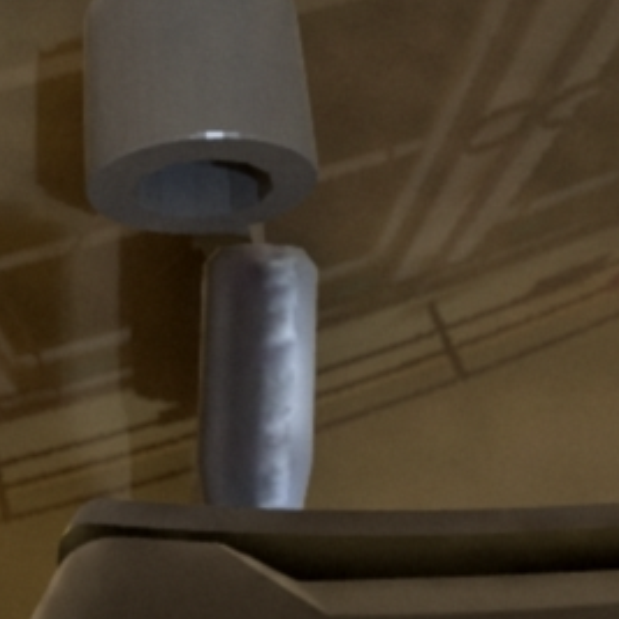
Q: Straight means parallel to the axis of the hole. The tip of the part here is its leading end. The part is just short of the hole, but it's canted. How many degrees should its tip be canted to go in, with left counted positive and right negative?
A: +6°
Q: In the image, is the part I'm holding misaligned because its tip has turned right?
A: Yes
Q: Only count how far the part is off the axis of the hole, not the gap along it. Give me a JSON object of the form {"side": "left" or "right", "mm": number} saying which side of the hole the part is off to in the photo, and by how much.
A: {"side": "right", "mm": 7.8}
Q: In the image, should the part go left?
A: Yes
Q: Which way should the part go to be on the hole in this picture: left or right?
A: left
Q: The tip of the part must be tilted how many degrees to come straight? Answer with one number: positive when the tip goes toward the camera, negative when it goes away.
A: -13°
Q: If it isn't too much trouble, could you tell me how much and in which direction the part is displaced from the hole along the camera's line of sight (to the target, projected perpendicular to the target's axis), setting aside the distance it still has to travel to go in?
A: 4.0 mm away from the camera
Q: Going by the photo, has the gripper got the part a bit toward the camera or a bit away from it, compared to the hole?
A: A bit away from the camera, 4.0 mm.
